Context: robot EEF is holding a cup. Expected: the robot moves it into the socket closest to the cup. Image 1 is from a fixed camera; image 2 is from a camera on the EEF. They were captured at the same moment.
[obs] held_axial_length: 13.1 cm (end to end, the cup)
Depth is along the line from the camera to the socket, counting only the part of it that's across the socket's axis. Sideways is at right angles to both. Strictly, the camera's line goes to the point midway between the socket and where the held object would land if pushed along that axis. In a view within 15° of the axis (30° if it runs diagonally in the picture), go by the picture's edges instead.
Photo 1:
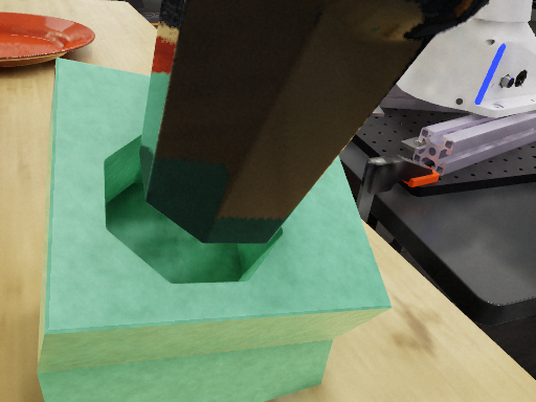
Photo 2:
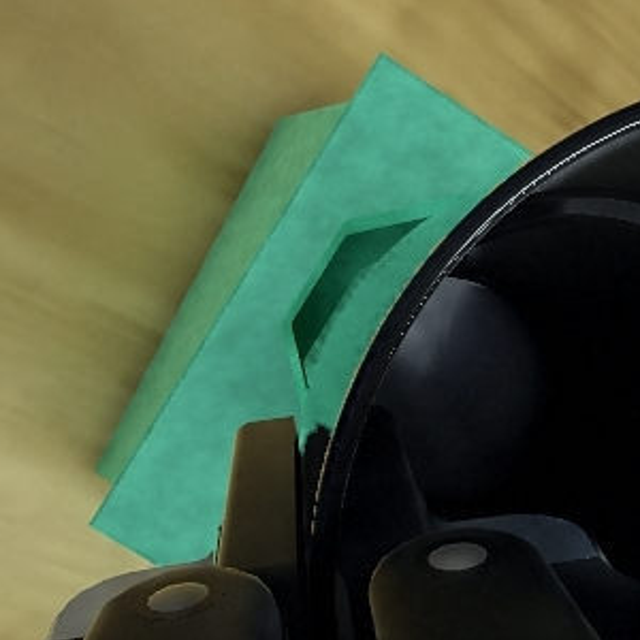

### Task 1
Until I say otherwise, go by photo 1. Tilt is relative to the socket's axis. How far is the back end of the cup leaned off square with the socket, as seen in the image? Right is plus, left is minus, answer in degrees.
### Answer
-6°

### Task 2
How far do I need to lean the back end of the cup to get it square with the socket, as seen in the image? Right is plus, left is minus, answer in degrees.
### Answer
6°

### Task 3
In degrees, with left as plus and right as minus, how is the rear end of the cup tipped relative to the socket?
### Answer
+6°

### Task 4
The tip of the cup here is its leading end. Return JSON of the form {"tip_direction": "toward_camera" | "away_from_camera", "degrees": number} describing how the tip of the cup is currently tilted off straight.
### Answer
{"tip_direction": "toward_camera", "degrees": 6}

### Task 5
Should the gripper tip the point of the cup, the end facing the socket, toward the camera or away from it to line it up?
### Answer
Away from it

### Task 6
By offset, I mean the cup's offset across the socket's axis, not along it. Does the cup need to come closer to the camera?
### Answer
Yes.

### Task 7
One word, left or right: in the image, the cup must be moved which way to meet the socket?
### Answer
left

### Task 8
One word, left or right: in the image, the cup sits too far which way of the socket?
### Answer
right

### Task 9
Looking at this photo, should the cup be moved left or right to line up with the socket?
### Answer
It should be moved left.
